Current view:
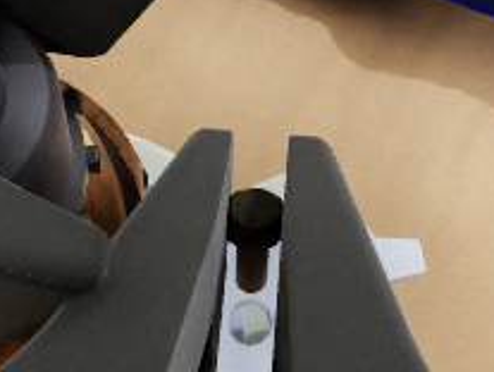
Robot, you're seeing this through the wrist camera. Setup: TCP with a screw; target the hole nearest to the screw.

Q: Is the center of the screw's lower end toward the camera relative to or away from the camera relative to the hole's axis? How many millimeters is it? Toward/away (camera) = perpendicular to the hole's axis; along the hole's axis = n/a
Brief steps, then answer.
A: Leading end at (251, 282), hole at (249, 322)
Gap along the axis ≈ 16.4 mm
Pushed straight in, it lands at (246, 342)
Its miss has a component of 20.2 px toward the camera
Scale that way ≈ 10.82 px/mm
Offset = 20.2 / 10.82 = 1.9 mm
=> toward, 1.9 mm

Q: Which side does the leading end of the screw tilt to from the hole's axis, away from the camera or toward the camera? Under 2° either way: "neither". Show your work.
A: Leading end at (251, 282)
10 mm back along its center line: (254, 206)
If it were straight, that would be at (254, 238)
The difference has a component of 33.3 px away from the camera
At about 12.25 px/mm, that's 33.3 / 12.25 = 2.7 mm
Its back end leans asin(2.7 / 10) = 16° that way, so its leading end points toward the camera
=> toward
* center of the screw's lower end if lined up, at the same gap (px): (254, 260)
